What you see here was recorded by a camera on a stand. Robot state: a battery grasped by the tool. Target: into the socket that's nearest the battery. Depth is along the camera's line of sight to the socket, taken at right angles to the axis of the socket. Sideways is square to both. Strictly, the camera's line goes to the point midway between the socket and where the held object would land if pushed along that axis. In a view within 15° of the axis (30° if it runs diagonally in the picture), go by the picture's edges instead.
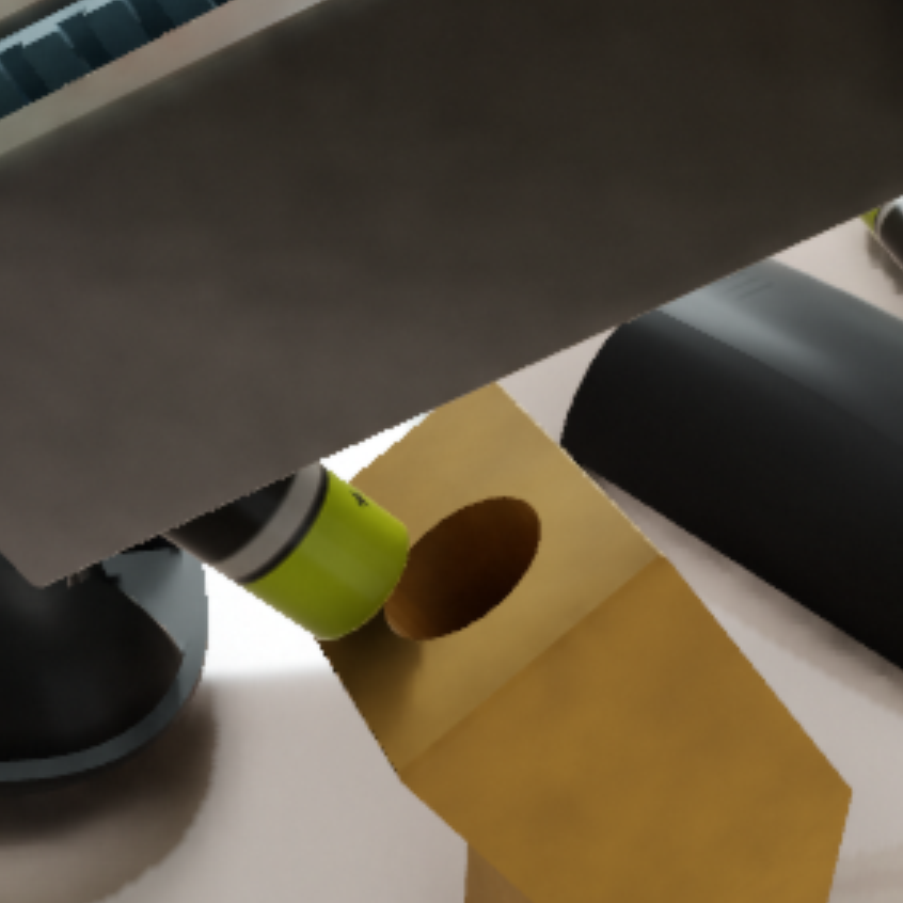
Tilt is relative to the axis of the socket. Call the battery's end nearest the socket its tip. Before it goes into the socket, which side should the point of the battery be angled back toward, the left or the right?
It should be angled back toward the left.
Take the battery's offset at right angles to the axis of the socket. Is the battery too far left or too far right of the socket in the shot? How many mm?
Left, 5.7 mm
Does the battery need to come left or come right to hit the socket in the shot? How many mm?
Right, 5.7 mm
